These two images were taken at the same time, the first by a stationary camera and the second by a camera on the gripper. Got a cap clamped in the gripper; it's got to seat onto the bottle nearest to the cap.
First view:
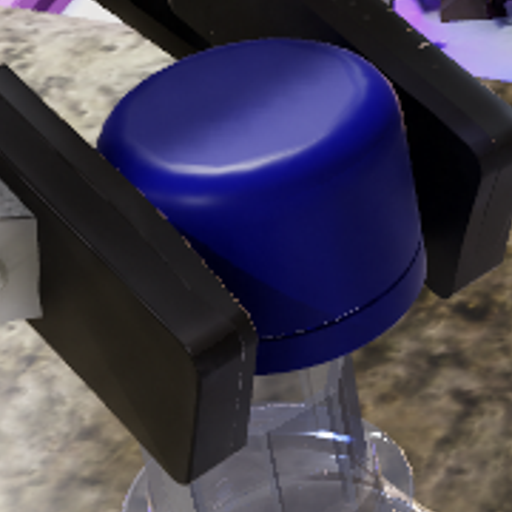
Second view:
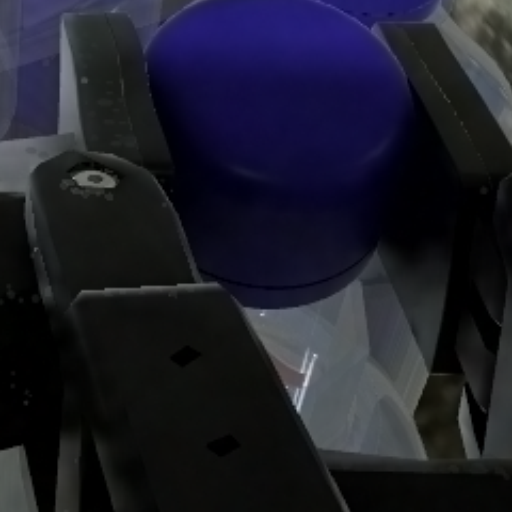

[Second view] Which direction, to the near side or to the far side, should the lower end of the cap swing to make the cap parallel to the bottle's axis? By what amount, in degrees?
1 degree to the near side
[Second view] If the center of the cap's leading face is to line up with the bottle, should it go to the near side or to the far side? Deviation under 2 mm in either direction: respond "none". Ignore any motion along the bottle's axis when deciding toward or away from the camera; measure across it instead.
Near side
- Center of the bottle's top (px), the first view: x=237, y=366
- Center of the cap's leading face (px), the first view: x=281, y=286
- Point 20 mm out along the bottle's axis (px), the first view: x=201, y=204
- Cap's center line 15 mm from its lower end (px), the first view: x=251, y=155
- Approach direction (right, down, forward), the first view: [0.12, 0.71, 0.69]
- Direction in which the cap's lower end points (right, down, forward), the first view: [0.15, 0.71, 0.68]
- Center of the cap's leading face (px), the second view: x=249, y=198
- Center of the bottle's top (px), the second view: x=268, y=307
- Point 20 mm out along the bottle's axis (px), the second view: x=296, y=195
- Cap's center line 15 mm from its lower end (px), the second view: x=271, y=110
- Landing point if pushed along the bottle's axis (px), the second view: x=235, y=260
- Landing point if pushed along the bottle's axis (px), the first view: x=299, y=376
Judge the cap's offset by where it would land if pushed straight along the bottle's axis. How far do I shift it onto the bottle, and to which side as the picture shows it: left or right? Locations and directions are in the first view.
6.0 mm to the left
